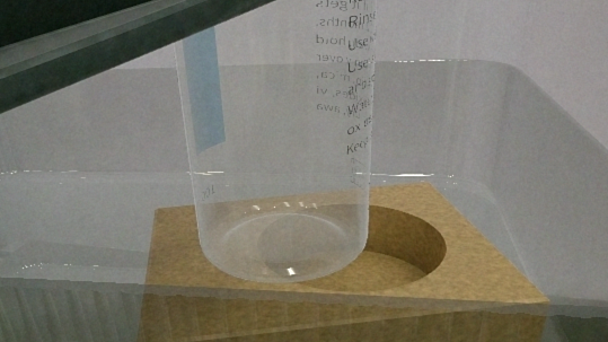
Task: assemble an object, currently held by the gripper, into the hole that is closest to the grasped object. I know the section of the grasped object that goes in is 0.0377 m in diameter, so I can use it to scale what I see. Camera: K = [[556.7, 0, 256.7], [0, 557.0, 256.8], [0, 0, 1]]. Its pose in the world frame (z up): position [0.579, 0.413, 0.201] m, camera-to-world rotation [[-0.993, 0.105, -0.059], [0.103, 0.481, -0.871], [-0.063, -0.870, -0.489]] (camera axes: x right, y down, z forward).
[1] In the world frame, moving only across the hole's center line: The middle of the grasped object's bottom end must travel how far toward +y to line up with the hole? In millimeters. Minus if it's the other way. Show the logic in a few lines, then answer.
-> Move to the right ≈ 15.1 mm, along [-0.98, 0.19, 0.00]
Move away from the viewer ≈ 4.0 mm, along [-0.19, -0.98, 0.00]
y: 15.1 × 0.19 + 4.0 × -0.98 = -1.1 mm
Answer: -1.1
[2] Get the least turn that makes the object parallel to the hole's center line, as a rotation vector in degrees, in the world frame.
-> [1, 0, 0]
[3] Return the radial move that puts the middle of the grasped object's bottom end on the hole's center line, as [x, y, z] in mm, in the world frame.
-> [-15.6, -1.1, 0.0]
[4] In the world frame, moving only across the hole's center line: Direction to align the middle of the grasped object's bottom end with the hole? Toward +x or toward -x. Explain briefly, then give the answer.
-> Move to the right ≈ 15.1 mm, along [-0.98, 0.19, 0.00]
Move away from the viewer ≈ 4.0 mm, along [-0.19, -0.98, 0.00]
x: 15.1 × -0.98 + 4.0 × -0.19 = -15.6 mm
Answer: -x
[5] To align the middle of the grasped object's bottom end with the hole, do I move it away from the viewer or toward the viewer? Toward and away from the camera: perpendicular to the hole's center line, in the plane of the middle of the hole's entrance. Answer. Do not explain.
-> Away
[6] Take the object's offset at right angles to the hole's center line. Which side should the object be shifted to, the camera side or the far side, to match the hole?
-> The far side, 4.0 mm.
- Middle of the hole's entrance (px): (349, 241)
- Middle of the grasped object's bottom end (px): (283, 243)
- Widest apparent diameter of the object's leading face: 162 px
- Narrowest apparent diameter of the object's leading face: 78 px
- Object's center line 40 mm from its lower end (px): (274, 61)
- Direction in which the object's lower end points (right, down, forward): [0.06, 0.86, 0.50]
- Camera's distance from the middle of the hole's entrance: 13.2 cm
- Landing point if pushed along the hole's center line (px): (283, 250)
